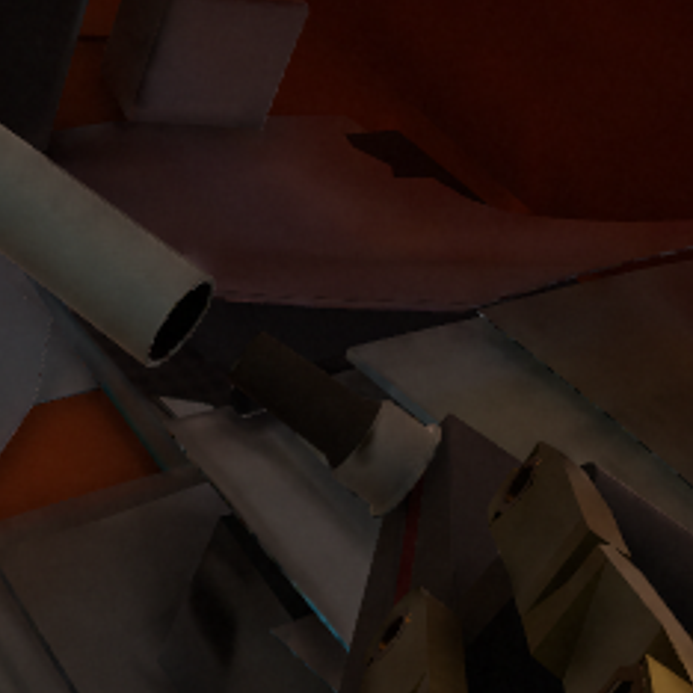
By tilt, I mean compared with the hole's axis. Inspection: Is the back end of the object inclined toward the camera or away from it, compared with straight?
The back end is inclined 19° away from the camera.
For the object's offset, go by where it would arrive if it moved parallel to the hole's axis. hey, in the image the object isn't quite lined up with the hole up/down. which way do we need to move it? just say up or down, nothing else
down
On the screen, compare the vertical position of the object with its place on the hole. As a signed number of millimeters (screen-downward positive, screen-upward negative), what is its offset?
-1.6 mm
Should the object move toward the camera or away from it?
away
